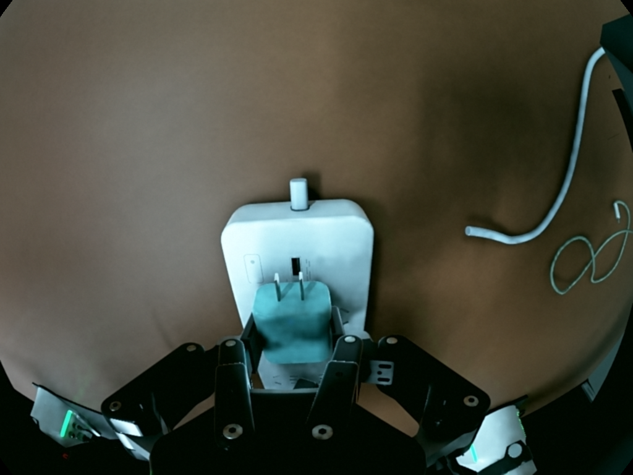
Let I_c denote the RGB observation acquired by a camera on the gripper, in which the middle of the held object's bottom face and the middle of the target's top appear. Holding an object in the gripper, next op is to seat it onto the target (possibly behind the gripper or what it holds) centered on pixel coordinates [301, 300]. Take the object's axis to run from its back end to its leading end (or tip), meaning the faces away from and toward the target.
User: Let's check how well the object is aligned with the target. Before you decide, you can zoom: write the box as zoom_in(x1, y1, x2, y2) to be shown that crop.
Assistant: zoom_in(90, 110, 400, 420)
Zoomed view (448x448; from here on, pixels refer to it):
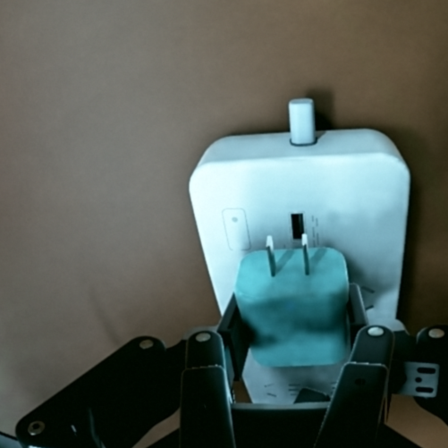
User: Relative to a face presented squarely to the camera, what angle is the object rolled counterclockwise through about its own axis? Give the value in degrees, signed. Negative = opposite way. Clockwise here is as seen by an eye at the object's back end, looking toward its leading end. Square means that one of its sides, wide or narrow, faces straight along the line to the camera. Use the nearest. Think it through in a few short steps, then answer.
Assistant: Across its leading end, its midline runs from (256, 287) to (335, 283)
Square to the camera, that would run from (256, 284) to (335, 286)
So it's rolled about 6° counterclockwise
Final answer: +6
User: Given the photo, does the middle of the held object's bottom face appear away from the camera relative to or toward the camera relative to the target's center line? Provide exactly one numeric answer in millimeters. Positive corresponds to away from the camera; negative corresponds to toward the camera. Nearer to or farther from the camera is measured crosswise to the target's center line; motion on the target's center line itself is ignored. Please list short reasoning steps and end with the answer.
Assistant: Leading end at (295, 285), target at (305, 275)
Gap along the axis ≈ 3.1 mm
Pushed straight on, it lands at (296, 280)
Its miss has a component of 5.5 px away from the camera
Scale that way ≈ 1.66 px/mm
Offset = 5.5 / 1.66 = 3.3 mm
Final answer: +3.3
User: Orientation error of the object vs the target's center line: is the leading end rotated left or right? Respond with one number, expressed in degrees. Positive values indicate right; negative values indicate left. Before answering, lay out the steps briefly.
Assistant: Leading end at (295, 285)
20 mm back along its center line: (295, 319)
If it were straight, that would be at (295, 318)
The difference has a component of 0.3 px left
At about 2.49 px/mm, that's 0.3 / 2.49 = 0.1 mm
Its back end leans asin(0.1 / 20) = 0° that way
Final answer: 0
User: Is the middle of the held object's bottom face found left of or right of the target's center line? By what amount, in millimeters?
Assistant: Left, 4.4 mm
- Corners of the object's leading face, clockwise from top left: (249, 249), (334, 244), (336, 315), (263, 318)
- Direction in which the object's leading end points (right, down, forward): [-0.05, -0.47, 0.88]
